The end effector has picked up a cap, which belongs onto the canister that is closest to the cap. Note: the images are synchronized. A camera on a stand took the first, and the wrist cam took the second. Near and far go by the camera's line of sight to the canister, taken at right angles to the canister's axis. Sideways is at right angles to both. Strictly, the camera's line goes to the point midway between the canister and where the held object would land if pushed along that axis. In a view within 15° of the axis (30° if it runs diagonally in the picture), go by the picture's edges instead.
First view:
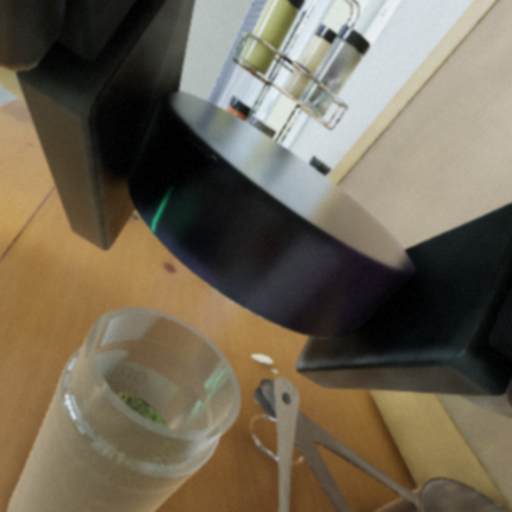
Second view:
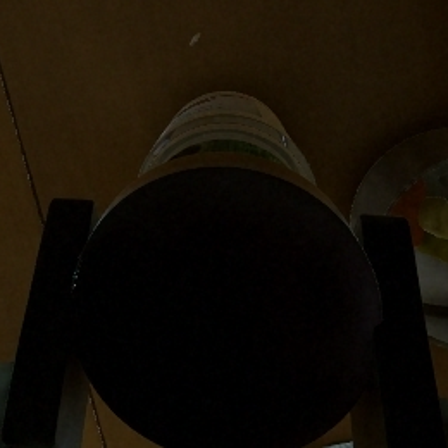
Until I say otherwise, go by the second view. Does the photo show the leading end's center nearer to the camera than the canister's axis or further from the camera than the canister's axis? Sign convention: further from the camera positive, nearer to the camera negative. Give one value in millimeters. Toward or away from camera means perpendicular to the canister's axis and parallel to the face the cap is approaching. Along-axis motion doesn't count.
1.9

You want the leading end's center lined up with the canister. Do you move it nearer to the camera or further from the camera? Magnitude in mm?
Nearer, 1.9 mm
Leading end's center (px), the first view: [251, 243]
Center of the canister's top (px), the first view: [169, 365]
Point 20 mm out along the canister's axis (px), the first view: [214, 299]
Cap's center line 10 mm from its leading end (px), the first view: [288, 188]
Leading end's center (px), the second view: [221, 287]
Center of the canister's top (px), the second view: [224, 219]
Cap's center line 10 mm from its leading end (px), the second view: [220, 314]
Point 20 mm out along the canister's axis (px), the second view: [223, 249]
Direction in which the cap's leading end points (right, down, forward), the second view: [0.14, -0.13, 0.98]
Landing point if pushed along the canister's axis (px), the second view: [222, 228]
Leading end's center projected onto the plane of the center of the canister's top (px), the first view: [166, 369]
